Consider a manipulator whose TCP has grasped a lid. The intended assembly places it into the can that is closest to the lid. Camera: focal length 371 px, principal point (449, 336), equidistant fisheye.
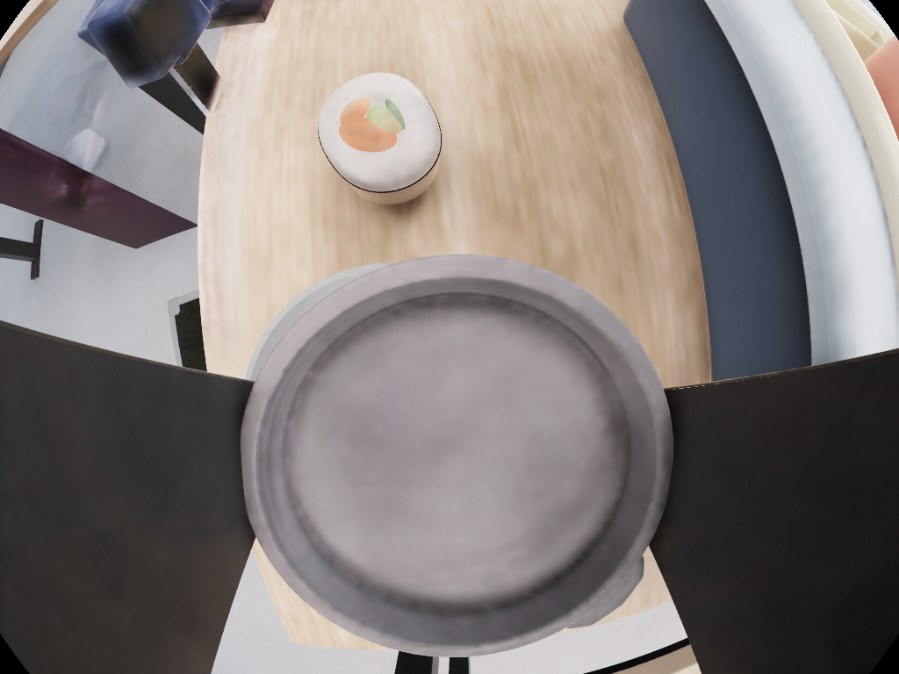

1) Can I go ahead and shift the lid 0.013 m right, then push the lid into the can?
No. That move goes the wrong way. Tilt the lid's rear end 2.7 deg left, pivoting on its leading end. Move the lid 0.013 m left. Then slide it straight in.
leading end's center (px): (459, 474)
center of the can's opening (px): (389, 436)
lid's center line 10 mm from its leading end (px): (462, 500)
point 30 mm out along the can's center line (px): (340, 512)
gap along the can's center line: 0.008 m
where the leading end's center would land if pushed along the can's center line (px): (459, 457)
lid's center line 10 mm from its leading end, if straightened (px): (459, 501)
